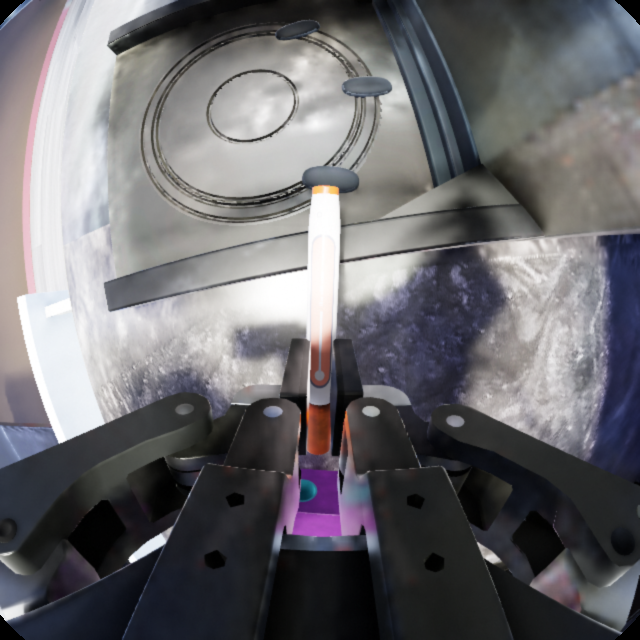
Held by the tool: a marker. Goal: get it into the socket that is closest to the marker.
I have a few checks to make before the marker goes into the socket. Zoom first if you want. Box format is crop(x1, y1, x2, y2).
crop(220, 360, 400, 540)
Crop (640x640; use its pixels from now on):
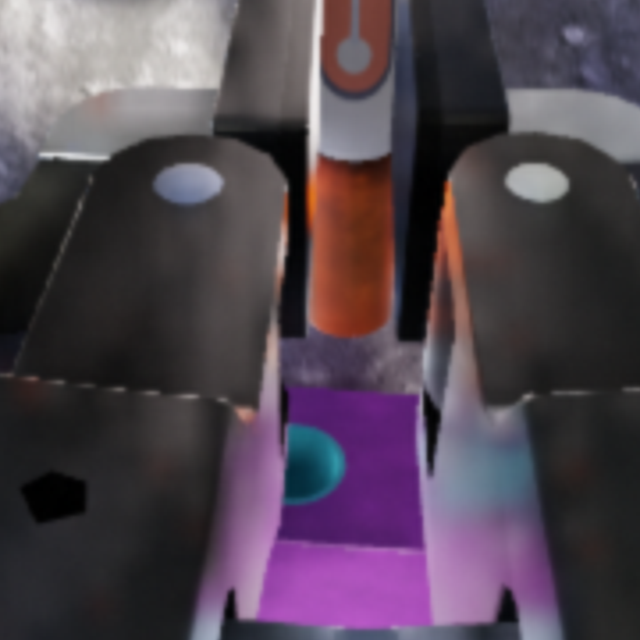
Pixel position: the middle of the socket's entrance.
(292,463)
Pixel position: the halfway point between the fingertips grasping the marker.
(357,12)
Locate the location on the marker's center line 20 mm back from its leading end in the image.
(352,167)
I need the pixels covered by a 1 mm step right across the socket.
7.9
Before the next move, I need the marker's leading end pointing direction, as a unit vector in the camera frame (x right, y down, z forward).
[-0.03, 0.96, 0.28]
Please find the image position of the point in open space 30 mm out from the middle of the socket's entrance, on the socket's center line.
(284,301)
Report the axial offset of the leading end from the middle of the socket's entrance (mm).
24.8
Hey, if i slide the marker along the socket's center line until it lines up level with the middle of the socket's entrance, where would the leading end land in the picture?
(347,440)
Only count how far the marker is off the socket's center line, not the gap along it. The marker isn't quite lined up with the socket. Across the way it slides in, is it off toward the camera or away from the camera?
away
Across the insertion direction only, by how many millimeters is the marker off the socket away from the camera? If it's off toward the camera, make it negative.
+3.7 mm
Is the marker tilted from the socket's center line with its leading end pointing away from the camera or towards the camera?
Towards
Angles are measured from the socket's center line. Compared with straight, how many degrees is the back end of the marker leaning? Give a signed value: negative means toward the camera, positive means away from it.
+4.3°
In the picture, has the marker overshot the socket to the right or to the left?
It has overshot to the right.
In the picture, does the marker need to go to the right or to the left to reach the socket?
It needs to go to the left.
